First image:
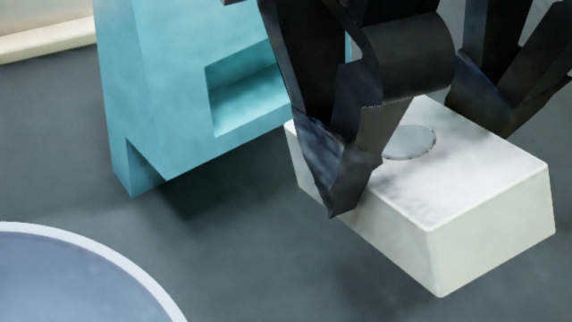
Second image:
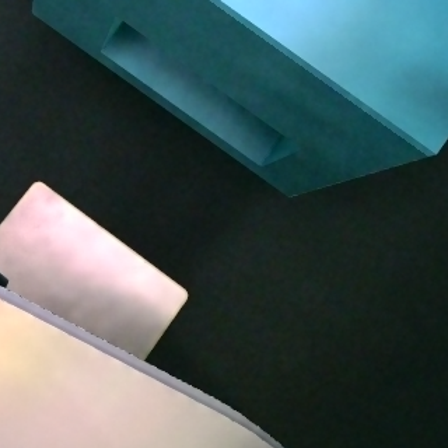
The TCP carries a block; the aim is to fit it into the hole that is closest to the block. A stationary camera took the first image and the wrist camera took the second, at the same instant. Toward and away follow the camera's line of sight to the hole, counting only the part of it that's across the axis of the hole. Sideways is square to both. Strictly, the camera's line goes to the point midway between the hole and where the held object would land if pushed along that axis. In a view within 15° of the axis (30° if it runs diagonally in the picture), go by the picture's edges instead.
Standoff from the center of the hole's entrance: 34 mm
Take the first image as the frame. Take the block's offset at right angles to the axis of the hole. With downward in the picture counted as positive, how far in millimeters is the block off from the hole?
-2 mm
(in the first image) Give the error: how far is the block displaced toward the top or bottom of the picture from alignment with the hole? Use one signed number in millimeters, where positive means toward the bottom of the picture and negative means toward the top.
-2 mm
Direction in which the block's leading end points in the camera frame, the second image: [0.61, -0.77, 0.21]
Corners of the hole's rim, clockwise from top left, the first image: (203, 67), (321, 13), (327, 84), (214, 138)
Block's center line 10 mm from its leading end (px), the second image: (73, 286)
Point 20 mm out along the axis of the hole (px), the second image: (133, 180)
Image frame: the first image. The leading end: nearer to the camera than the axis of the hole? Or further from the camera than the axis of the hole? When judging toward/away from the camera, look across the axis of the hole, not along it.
Further
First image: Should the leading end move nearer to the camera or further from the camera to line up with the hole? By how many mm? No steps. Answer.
Nearer, 2 mm
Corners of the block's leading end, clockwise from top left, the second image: (38, 176), (192, 293), (162, 309), (25, 204)
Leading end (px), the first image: (341, 128)
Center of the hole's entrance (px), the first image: (268, 76)
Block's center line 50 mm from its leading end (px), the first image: (446, 200)
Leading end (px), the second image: (103, 246)
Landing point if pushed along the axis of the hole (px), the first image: (275, 72)
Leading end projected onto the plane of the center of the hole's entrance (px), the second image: (205, 105)
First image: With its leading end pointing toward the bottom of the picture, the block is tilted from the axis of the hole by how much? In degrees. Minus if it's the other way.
4
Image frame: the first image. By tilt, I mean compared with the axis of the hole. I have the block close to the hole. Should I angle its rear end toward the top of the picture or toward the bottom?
Bottom
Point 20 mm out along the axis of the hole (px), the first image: (305, 108)
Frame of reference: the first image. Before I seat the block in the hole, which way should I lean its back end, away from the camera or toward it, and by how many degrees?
Away from the camera, by 10 degrees.
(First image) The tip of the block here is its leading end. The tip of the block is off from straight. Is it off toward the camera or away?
away
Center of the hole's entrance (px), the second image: (193, 96)
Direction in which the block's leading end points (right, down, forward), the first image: [-0.49, -0.38, 0.78]
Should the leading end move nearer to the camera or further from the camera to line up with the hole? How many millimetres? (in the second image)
0 mm
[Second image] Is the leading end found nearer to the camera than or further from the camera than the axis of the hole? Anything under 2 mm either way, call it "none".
none
